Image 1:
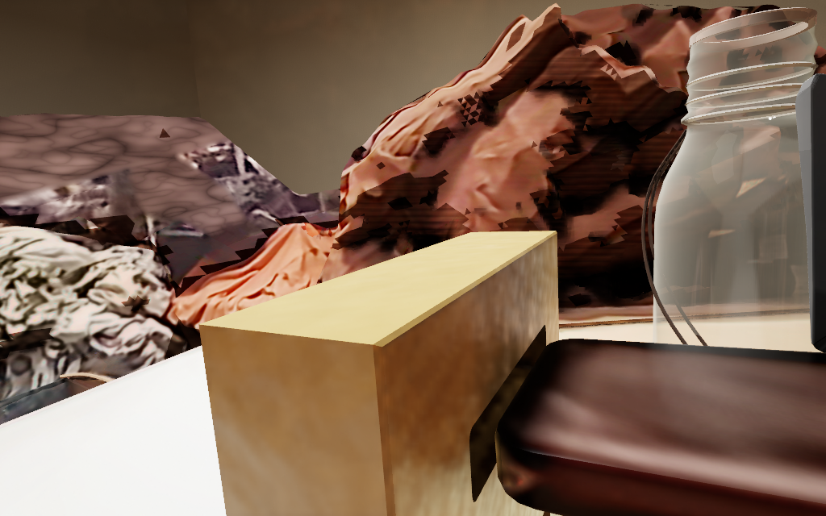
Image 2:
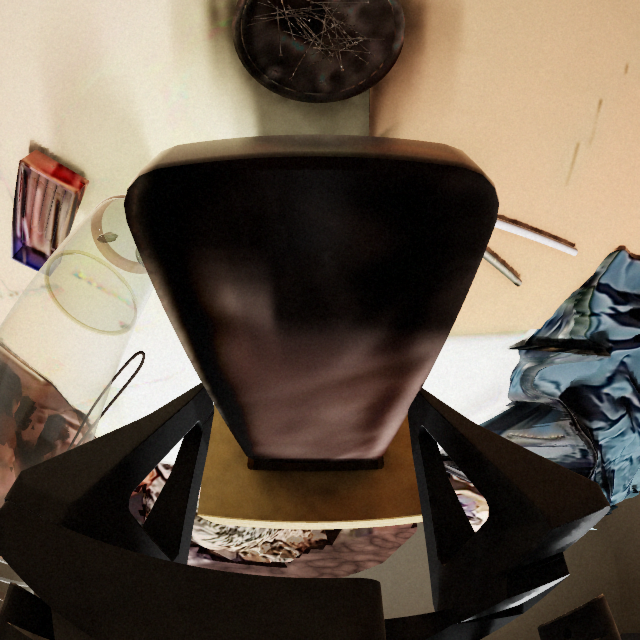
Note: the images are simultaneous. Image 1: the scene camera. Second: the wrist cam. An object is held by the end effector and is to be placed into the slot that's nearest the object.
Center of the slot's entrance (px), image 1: (518, 391)
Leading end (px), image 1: (525, 398)
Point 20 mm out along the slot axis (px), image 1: (590, 402)
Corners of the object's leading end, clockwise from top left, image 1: (546, 340), (548, 377), (493, 485), (489, 430)
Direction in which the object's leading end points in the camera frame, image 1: [-0.89, 0.02, 0.46]
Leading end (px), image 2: (314, 453)
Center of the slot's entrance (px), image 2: (315, 457)
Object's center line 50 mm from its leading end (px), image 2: (313, 420)
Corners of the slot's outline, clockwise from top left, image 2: (249, 442), (381, 441), (384, 468), (246, 469)
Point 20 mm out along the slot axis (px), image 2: (315, 445)
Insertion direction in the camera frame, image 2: [-0.01, 0.68, 0.73]
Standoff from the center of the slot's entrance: 2 mm
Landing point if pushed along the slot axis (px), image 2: (314, 454)
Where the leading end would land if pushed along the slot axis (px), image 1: (519, 397)
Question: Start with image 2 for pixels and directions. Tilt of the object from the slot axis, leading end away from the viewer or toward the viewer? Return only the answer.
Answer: Away
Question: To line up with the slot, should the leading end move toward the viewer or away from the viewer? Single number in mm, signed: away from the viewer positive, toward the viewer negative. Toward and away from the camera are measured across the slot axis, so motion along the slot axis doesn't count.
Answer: -2
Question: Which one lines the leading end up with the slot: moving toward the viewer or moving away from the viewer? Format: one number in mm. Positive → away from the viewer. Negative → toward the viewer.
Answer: -2
